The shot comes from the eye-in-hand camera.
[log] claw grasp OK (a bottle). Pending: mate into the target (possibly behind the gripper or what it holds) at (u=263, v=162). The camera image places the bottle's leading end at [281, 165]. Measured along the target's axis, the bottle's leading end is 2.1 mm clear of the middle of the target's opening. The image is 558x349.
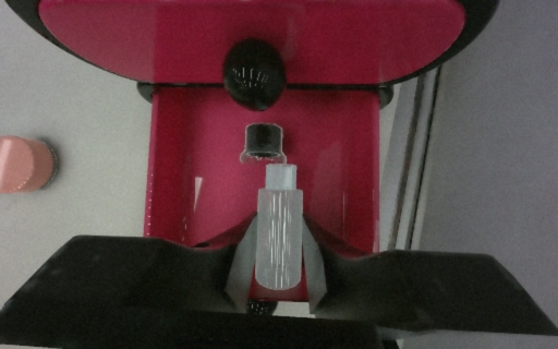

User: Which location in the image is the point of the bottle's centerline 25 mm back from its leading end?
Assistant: [280, 196]
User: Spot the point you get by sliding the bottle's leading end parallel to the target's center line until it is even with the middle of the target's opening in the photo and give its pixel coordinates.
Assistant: [281, 162]
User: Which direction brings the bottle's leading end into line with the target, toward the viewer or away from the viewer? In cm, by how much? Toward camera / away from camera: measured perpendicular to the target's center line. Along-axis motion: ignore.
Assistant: Can't tell exactly from this view: somewhere between 2.00 cm toward and 0.80 cm away. A closer look or another angle would help.
